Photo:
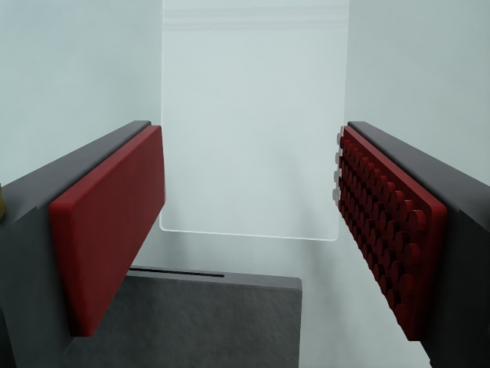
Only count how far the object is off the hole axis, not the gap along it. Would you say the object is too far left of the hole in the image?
No

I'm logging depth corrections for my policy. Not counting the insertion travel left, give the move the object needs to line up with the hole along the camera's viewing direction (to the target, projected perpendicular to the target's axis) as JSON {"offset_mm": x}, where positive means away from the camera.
{"offset_mm": 7.5}

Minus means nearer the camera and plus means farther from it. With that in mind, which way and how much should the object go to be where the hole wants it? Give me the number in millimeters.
+7.5 mm
